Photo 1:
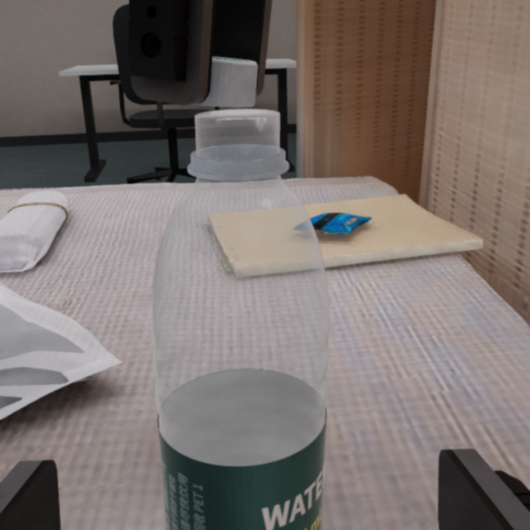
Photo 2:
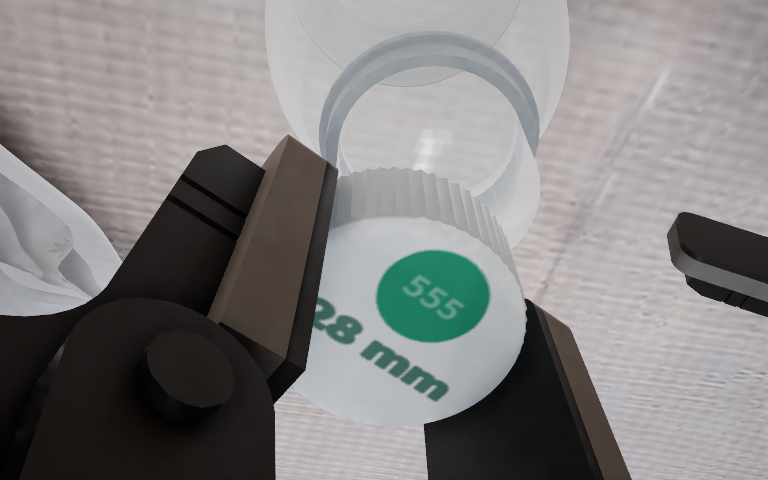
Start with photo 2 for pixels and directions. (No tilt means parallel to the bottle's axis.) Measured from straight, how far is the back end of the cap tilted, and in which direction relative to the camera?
7°, toward the camera

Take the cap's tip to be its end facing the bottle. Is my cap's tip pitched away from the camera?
Yes.

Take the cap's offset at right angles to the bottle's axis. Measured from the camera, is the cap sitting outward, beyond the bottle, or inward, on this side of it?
Outward

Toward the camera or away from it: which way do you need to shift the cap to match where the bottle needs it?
Toward

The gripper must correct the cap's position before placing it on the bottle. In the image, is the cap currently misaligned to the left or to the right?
To the left

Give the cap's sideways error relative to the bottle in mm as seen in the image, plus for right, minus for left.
-6 mm

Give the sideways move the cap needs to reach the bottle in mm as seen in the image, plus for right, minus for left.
+6 mm
